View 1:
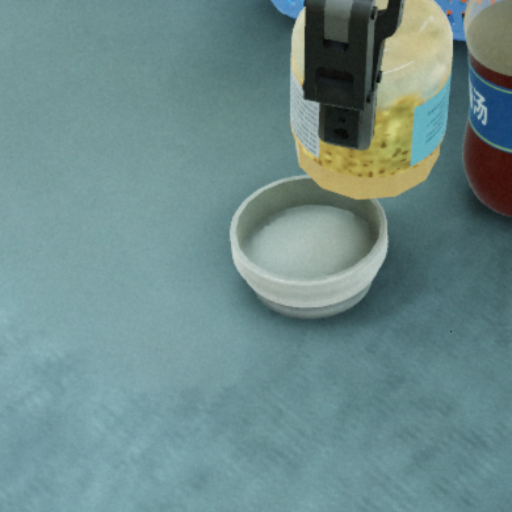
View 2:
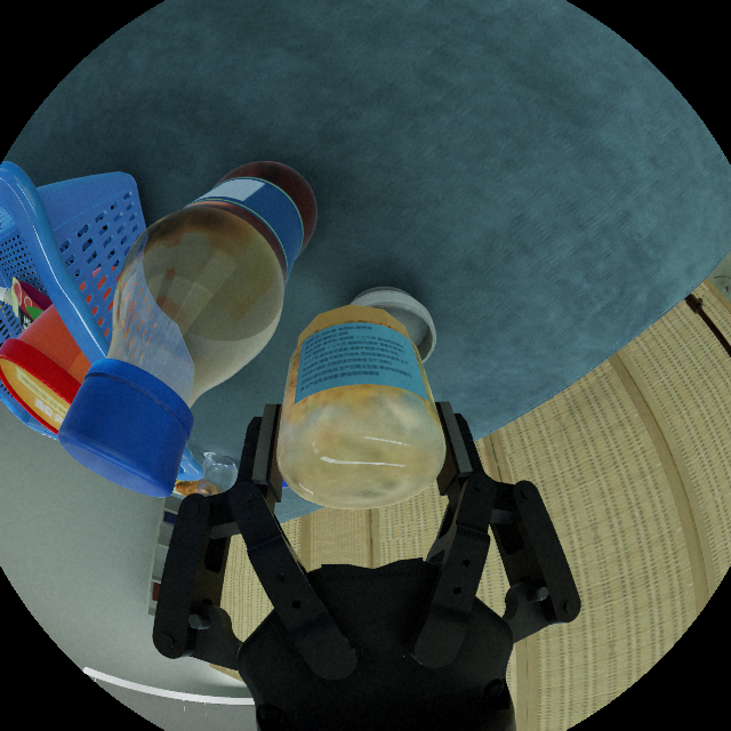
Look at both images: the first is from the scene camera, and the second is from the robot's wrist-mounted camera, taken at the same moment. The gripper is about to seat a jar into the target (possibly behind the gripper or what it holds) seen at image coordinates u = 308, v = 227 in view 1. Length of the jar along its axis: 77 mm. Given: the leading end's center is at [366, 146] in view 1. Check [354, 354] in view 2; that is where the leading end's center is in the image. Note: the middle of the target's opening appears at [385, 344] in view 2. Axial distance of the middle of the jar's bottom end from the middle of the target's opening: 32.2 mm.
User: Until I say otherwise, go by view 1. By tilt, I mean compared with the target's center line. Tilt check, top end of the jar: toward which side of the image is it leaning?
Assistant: Right
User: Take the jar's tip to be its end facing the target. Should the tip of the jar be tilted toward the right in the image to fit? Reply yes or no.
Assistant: yes
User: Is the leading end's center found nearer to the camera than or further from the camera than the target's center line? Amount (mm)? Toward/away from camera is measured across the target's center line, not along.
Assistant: further, 15 mm
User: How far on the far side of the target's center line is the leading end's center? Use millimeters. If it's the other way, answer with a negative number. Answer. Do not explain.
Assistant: 15
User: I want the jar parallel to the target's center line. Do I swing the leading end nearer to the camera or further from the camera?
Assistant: nearer
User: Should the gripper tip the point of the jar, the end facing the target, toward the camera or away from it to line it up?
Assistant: Toward the camera
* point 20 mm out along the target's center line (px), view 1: [305, 194]
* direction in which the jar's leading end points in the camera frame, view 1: [0.06, 0.66, 0.75]
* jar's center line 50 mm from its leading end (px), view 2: [359, 432]
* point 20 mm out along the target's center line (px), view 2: [387, 366]
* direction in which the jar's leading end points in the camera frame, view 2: [-0.07, -0.68, 0.73]
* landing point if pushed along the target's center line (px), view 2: [355, 317]
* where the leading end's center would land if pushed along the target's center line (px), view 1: [369, 200]
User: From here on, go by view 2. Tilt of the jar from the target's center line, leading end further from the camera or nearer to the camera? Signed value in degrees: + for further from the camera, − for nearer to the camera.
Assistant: 5
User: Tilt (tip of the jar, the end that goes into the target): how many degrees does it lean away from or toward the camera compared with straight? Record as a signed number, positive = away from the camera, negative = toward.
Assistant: 5°
